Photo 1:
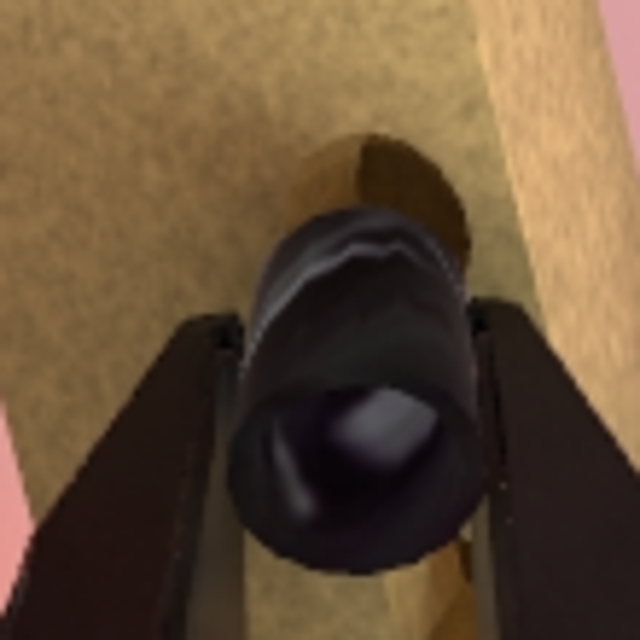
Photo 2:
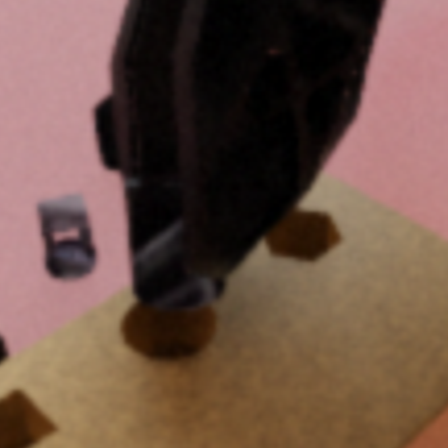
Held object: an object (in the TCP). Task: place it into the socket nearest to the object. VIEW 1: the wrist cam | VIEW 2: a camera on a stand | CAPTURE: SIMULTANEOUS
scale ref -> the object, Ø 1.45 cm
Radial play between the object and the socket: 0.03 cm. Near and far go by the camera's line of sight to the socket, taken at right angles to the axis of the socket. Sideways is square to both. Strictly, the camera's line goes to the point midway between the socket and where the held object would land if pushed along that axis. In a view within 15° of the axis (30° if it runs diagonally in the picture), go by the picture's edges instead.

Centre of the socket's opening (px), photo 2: [169, 324]

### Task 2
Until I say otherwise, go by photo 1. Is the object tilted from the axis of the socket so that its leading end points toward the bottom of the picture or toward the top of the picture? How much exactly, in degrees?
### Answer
Up, 25.2°
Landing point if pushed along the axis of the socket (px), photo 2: [181, 318]
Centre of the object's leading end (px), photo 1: [361, 276]
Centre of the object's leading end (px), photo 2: [180, 306]
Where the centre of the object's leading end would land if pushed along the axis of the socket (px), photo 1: [377, 264]

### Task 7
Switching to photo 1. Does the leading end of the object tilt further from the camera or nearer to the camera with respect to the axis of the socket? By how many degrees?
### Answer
Further, 13.5°
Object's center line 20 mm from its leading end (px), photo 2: [171, 178]
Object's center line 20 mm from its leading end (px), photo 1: [357, 474]
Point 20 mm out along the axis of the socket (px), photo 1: [222, 340]
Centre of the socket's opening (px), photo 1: [374, 233]
